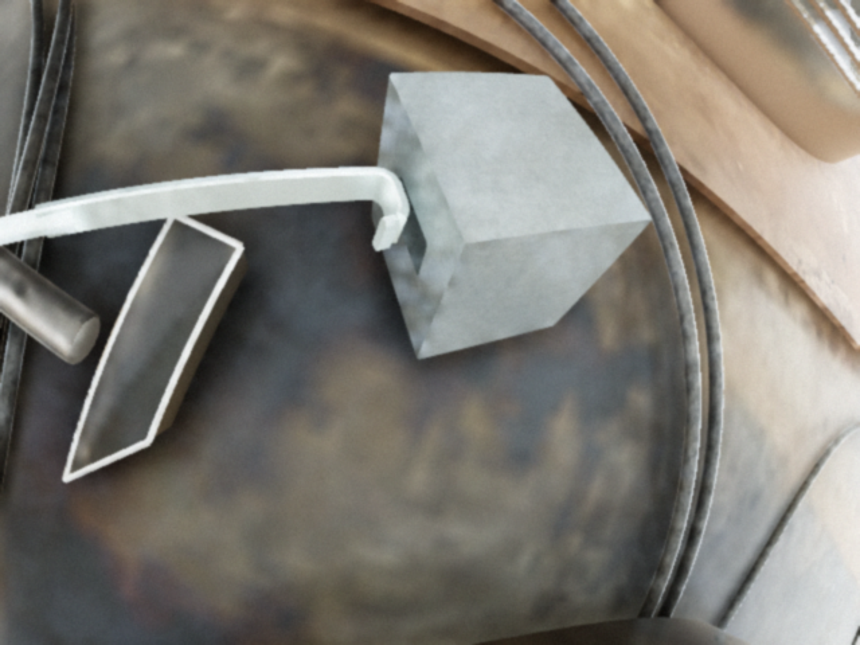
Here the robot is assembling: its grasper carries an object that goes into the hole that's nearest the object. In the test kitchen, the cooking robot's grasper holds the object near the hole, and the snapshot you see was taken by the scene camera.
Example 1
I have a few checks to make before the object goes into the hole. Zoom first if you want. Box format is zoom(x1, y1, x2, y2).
zoom(100, 0, 540, 440)
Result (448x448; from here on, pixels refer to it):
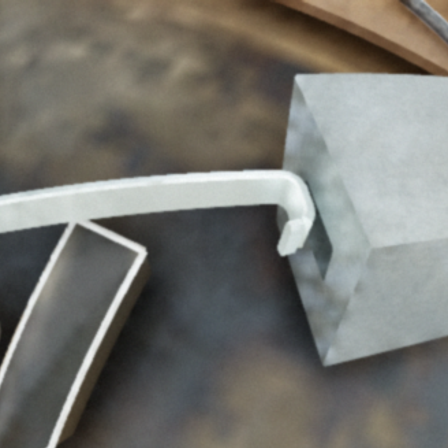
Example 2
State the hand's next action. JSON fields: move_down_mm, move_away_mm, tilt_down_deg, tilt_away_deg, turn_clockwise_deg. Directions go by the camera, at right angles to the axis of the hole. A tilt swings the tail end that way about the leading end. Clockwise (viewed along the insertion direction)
{"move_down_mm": 4.1, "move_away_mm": 5.0, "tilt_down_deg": 5, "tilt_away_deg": 7, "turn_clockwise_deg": -1}
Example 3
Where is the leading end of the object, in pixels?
[305, 210]
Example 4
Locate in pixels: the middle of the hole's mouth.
[314, 230]
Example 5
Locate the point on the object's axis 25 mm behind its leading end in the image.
[175, 219]
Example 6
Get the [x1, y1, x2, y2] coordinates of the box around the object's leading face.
[292, 173, 321, 248]
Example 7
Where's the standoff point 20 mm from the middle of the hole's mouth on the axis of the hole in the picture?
[218, 246]
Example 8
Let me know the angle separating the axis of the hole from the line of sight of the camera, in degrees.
74
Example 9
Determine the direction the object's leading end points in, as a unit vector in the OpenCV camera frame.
[0.90, -0.14, 0.41]
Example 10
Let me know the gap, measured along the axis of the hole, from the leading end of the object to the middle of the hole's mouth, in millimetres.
2.7
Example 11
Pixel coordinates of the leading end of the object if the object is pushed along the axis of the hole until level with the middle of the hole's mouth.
[319, 208]
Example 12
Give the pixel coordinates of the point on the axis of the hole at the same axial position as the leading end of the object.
[302, 232]
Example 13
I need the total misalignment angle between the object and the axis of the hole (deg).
8
